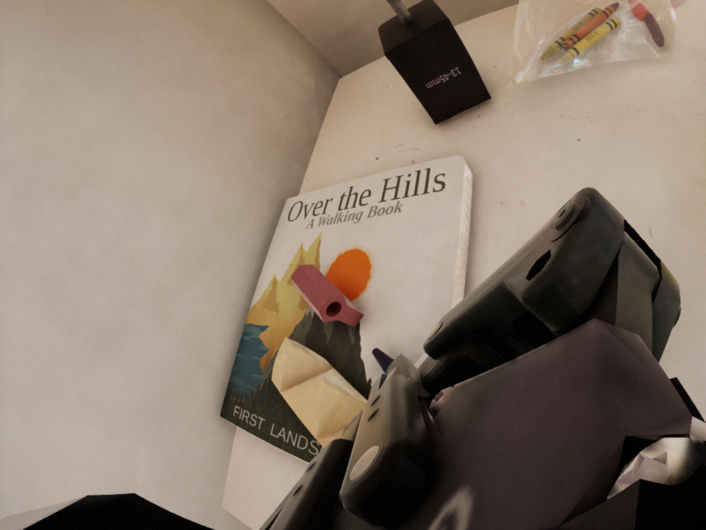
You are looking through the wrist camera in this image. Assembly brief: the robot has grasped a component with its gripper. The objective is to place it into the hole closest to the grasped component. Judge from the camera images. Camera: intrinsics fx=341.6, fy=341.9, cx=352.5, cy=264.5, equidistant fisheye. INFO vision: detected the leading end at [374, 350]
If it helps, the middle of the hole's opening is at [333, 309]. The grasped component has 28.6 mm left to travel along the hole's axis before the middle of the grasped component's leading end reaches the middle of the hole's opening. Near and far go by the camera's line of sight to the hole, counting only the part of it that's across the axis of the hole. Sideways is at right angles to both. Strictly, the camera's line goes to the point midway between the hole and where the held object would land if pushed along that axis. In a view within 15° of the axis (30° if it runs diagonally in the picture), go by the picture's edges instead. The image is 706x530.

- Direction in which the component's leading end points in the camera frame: [-0.56, -0.49, 0.67]
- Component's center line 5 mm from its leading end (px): [381, 357]
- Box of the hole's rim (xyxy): [326, 301, 341, 316]
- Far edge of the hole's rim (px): [338, 313]
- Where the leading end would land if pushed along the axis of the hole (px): [342, 316]

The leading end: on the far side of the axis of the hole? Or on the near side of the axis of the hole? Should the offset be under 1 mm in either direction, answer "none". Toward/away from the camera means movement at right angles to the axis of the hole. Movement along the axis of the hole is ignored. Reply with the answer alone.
Far side

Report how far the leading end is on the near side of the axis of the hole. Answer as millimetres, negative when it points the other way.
-7.9

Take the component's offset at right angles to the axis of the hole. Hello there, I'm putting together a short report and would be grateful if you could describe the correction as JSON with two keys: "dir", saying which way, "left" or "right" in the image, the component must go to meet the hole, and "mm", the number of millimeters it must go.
{"dir": "left", "mm": 0.7}

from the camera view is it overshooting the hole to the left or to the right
to the right
